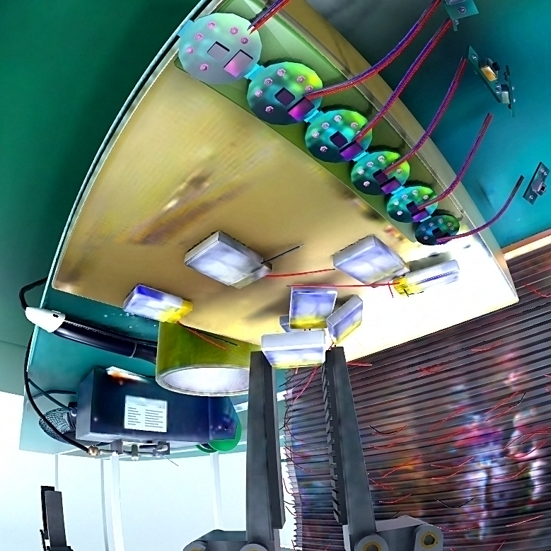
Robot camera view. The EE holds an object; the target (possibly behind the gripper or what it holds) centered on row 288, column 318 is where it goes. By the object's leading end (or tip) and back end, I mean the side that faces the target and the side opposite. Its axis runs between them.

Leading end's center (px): (325, 358)
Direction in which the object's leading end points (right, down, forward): [-0.08, -0.95, 0.30]
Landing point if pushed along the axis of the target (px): (318, 287)
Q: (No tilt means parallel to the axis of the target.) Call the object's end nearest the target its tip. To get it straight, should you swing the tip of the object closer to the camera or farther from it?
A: farther
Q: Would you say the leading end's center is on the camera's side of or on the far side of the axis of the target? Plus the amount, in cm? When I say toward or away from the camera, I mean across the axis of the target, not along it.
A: 0.1 cm to the camera's side
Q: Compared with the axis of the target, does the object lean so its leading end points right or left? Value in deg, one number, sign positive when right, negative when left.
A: 1
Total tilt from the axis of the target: 4 degrees
